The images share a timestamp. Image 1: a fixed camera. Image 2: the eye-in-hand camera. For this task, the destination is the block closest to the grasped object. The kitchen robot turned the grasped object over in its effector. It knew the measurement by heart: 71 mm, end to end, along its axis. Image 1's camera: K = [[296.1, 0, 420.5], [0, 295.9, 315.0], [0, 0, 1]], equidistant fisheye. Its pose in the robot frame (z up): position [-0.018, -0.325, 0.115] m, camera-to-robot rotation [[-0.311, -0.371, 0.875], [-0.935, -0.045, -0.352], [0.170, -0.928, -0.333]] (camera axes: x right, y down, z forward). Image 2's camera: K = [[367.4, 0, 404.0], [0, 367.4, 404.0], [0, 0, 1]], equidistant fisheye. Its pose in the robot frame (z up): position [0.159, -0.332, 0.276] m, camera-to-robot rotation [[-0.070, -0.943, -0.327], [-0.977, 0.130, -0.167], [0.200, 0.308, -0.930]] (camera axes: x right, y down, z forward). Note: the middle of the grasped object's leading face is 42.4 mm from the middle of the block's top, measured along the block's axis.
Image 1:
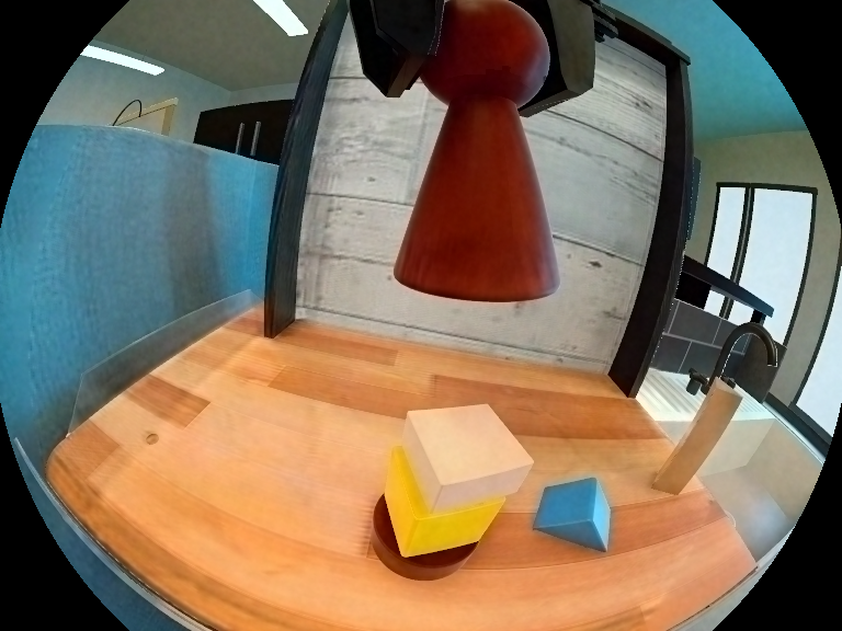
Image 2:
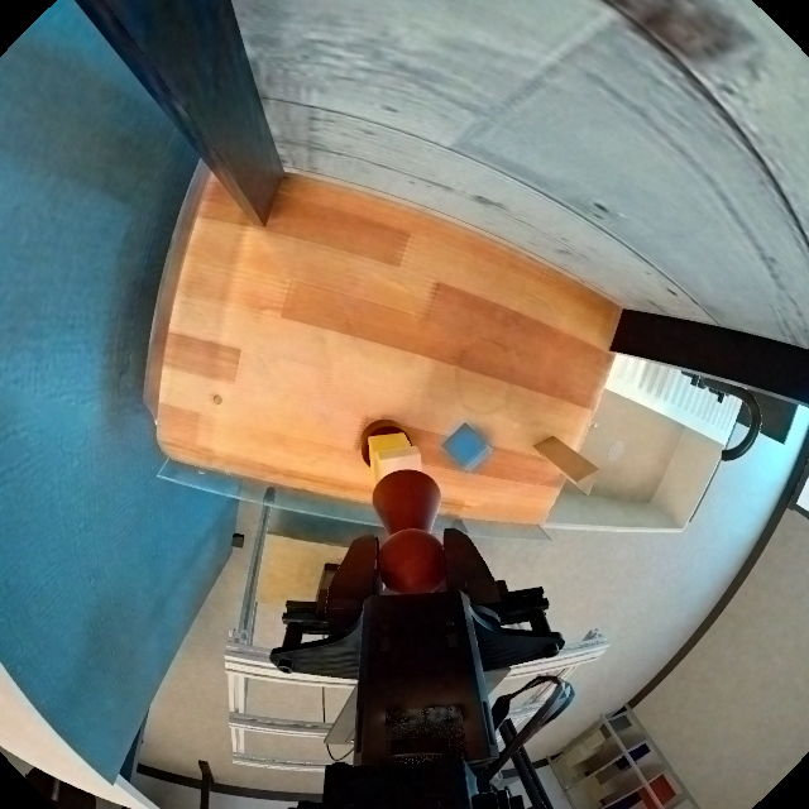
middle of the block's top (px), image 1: [469, 437]
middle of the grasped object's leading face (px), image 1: [476, 277]
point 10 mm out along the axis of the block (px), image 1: [479, 409]
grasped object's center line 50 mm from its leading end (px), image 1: [480, 72]
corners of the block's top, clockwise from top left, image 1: [406, 409], [487, 402], [536, 462], [441, 485]
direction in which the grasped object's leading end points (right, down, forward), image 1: [-0.01, 0.93, 0.36]
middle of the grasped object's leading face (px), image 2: [406, 498]
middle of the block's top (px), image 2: [401, 475]
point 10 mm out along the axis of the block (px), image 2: [404, 482]
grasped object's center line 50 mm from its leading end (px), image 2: [411, 555]
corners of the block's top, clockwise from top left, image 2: [379, 460], [421, 453], [423, 489], [383, 495]
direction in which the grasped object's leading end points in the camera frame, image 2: [-0.03, -0.30, 0.95]
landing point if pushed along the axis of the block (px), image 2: [393, 465]
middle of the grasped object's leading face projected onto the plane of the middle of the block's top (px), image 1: [441, 418]

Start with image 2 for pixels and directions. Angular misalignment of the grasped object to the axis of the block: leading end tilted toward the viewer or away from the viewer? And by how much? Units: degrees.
away, 4°

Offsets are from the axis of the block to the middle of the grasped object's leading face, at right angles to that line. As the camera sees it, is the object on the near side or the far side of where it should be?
the near side

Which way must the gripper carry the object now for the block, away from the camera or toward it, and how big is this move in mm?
Away from the camera, 9.9 mm.

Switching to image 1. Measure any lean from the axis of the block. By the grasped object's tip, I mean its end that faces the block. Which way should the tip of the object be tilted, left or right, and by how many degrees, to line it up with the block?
Left, 9 degrees

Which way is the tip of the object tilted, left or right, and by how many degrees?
Right, 9 degrees
